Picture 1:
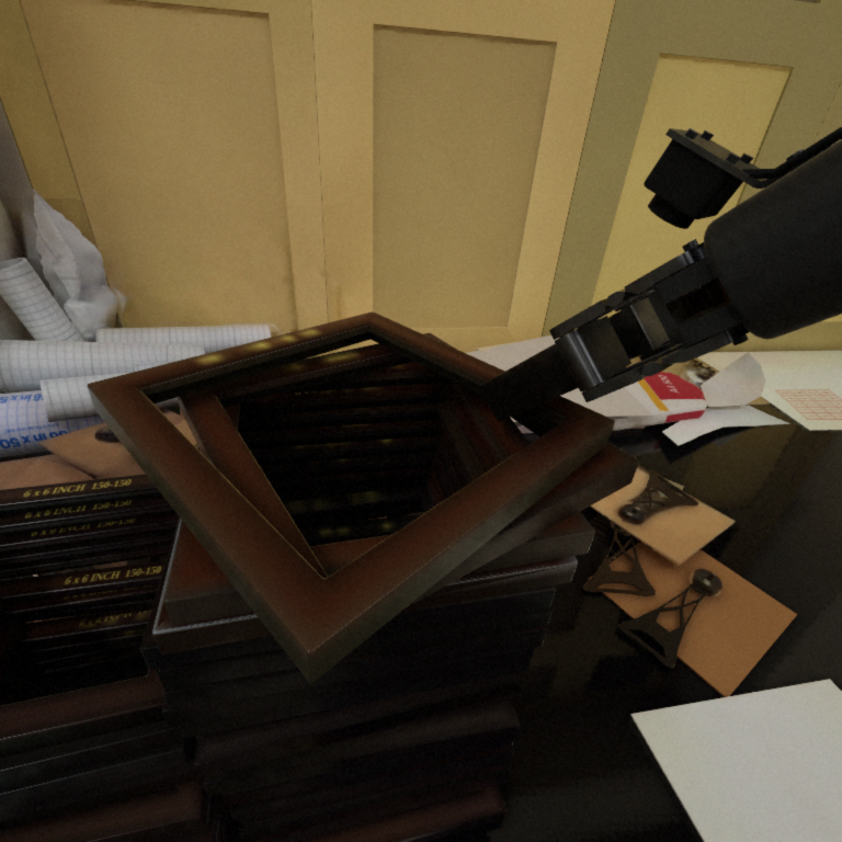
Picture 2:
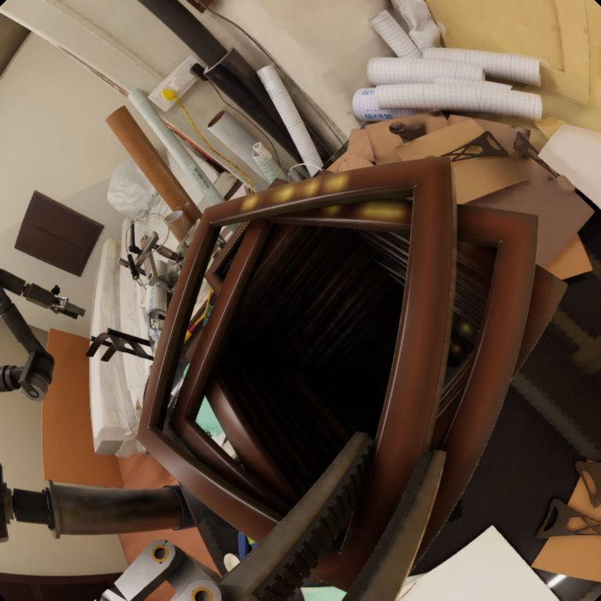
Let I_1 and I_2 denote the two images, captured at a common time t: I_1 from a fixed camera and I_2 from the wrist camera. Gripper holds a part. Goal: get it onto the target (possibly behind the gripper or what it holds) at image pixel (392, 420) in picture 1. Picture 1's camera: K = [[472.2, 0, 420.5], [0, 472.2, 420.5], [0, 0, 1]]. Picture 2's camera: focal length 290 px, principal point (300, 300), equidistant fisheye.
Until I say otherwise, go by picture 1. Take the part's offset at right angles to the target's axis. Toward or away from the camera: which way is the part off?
Toward the camera

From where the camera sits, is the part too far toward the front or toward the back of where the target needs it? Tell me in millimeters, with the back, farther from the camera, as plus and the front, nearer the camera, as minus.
-13.1 mm

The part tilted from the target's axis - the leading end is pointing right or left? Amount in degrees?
left, 1°

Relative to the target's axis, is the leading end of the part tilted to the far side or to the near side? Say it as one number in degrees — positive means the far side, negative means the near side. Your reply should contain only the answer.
0

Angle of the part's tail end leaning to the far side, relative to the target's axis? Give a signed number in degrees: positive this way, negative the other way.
0

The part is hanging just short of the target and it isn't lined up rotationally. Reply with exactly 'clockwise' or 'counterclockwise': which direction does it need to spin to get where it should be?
clockwise

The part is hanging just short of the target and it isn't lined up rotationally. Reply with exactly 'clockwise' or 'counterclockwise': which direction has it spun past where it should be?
counterclockwise
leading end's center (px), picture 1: (355, 427)
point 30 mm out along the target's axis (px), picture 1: (394, 369)
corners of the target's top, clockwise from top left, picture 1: (173, 386), (429, 331), (641, 460), (300, 640)
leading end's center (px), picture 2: (266, 343)
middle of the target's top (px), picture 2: (305, 356)
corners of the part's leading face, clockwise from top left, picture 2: (218, 216), (455, 175), (379, 583), (153, 440)
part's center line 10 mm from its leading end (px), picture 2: (253, 339)
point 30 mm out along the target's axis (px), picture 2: (263, 342)
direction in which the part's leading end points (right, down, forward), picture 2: [0.55, 0.33, 0.76]
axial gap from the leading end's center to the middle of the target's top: 4.3 mm
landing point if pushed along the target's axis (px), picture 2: (271, 345)
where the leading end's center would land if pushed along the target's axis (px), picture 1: (355, 434)
